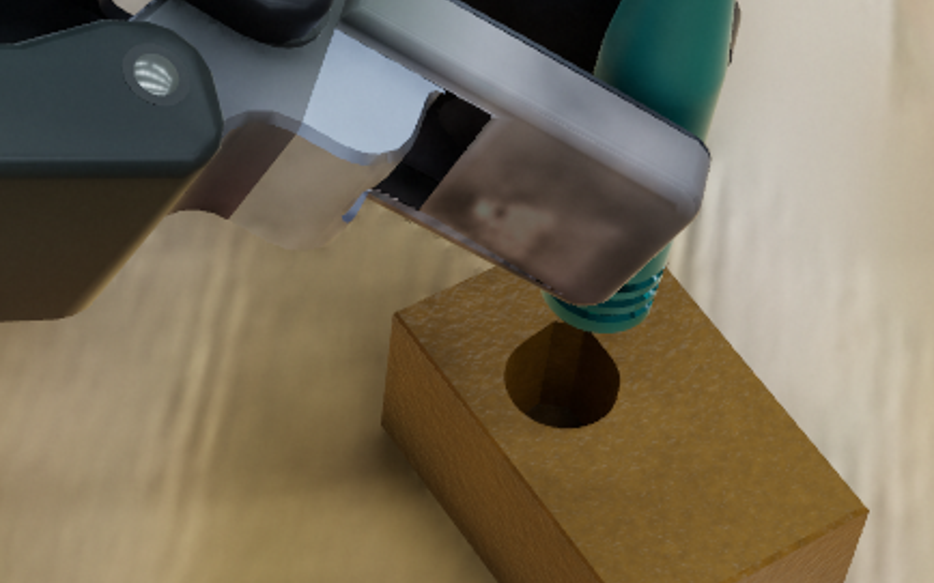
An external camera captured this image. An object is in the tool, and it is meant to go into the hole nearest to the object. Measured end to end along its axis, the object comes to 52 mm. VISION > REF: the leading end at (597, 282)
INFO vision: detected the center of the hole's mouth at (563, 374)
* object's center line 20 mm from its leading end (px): (635, 156)
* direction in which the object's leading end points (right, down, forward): [-0.18, 0.59, 0.79]
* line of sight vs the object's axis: 38.5 degrees
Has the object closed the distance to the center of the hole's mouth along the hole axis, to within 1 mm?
no
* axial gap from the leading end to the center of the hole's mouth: 25.8 mm
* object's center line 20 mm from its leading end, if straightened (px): (623, 153)
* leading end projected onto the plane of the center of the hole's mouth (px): (568, 430)
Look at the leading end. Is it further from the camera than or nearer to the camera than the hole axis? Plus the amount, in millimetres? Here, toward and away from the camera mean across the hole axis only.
7.2 mm nearer
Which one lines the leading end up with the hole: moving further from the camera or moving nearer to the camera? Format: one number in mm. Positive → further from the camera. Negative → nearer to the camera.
+7.2
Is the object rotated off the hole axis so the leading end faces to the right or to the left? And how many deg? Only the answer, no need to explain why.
3.3 degrees left
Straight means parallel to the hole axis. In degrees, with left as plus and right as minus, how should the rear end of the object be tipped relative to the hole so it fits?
+3.3°
